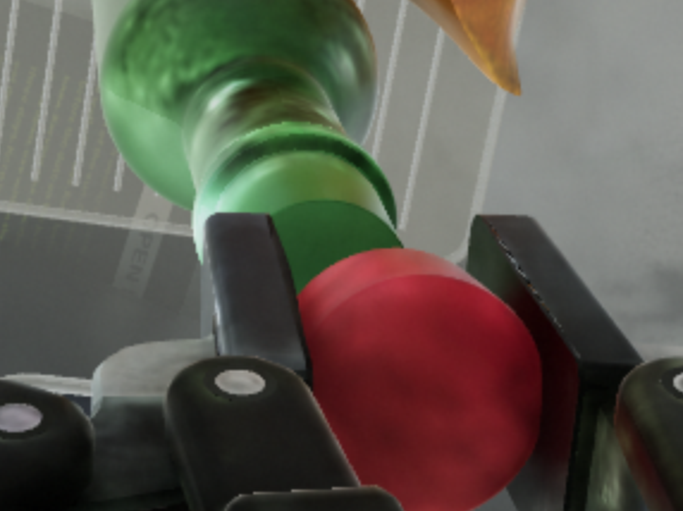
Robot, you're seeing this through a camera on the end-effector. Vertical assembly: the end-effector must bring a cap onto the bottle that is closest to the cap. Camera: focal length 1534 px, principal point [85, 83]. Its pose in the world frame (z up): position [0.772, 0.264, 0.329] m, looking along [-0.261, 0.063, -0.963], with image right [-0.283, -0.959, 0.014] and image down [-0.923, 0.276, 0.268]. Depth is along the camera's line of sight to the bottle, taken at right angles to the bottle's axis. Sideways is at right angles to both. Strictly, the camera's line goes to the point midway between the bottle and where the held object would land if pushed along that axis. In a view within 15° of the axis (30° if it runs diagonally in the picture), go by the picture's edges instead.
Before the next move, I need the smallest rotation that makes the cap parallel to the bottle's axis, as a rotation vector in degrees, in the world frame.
[-4, -9, 0]
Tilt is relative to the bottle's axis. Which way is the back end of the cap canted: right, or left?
It's canted right.
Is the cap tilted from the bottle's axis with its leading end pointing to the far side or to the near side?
far side
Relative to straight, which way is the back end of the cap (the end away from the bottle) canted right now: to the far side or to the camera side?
Camera side
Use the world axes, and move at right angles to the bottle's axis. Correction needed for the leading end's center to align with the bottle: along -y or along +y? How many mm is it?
+y, 4 mm
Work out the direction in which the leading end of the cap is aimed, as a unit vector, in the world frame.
[-0.16, 0.06, -0.98]
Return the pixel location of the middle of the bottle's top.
[320, 286]
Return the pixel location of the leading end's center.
[389, 363]
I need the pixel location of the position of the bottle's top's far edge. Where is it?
[353, 362]
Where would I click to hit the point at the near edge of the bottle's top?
[285, 206]
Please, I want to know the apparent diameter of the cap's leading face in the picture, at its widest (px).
239 px
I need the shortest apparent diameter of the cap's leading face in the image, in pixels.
225 px
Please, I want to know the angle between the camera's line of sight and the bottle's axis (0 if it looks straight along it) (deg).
25°
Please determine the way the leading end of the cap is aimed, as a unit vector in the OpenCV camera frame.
[-0.03, -0.10, 0.99]
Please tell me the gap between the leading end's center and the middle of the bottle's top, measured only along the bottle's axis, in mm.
22 mm
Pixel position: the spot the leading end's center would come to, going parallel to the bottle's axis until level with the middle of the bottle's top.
[350, 277]
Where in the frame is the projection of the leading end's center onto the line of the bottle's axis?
[355, 372]
